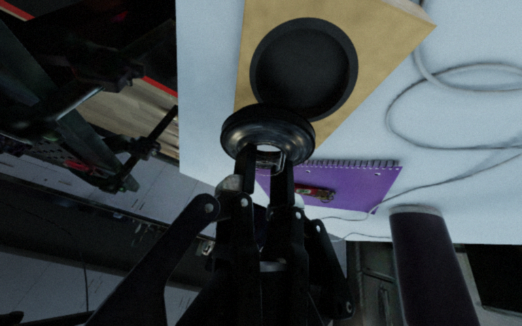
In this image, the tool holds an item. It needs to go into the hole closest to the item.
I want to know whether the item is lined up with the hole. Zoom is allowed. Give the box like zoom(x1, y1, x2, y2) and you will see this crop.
zoom(160, 0, 430, 270)
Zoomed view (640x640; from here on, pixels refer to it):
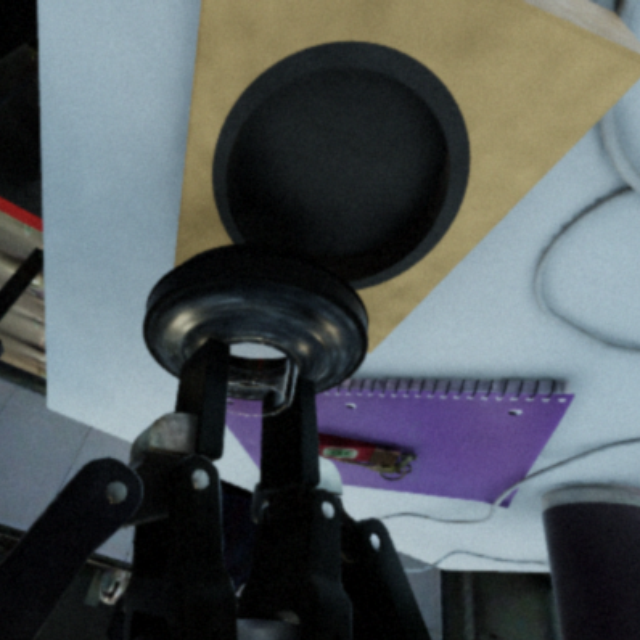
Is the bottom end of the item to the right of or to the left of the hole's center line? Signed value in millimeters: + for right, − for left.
-14
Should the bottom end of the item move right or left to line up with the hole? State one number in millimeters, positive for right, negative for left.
14
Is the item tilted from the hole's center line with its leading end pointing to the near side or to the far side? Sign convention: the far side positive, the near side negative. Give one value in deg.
-4
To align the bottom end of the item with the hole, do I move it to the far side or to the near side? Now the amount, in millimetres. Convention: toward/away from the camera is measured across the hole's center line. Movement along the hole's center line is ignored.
25 mm to the near side
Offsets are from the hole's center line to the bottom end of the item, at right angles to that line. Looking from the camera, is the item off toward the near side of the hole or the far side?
Far side
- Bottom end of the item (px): (256, 318)
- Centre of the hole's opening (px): (328, 200)
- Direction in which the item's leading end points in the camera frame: [0.09, -0.88, 0.46]
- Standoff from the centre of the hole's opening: 43 mm
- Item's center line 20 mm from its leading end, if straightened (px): (242, 361)
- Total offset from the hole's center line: 28 mm
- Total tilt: 10 degrees
